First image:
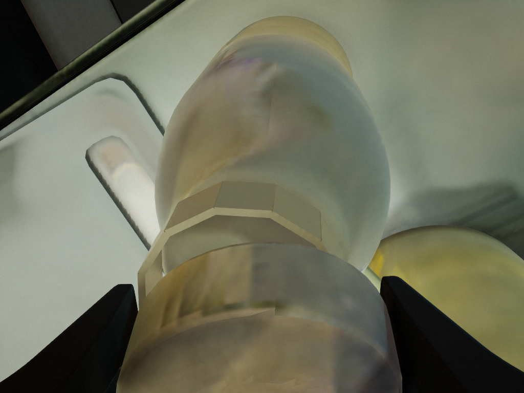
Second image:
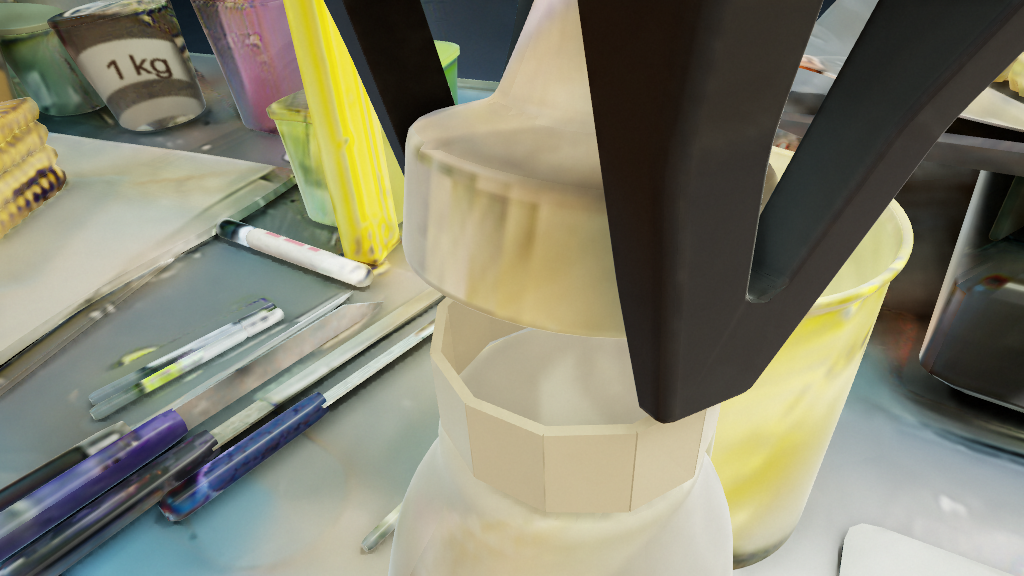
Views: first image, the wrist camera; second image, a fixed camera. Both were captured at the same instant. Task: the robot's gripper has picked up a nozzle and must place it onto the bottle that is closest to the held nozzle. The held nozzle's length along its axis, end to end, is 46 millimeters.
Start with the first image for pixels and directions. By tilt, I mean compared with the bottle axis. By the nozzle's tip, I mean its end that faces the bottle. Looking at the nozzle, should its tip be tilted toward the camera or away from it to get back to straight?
away
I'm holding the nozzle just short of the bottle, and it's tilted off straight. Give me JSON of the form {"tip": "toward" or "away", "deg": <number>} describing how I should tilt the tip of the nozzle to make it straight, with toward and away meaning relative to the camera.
{"tip": "away", "deg": 9}
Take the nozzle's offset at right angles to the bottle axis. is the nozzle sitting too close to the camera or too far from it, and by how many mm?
too far from the camera, 1 mm
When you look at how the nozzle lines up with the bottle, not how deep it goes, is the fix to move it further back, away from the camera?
No
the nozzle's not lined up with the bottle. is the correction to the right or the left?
to the left
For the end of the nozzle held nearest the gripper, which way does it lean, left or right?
right
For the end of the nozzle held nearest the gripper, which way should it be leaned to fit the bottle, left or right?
left
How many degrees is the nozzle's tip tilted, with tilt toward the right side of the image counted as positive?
-7°
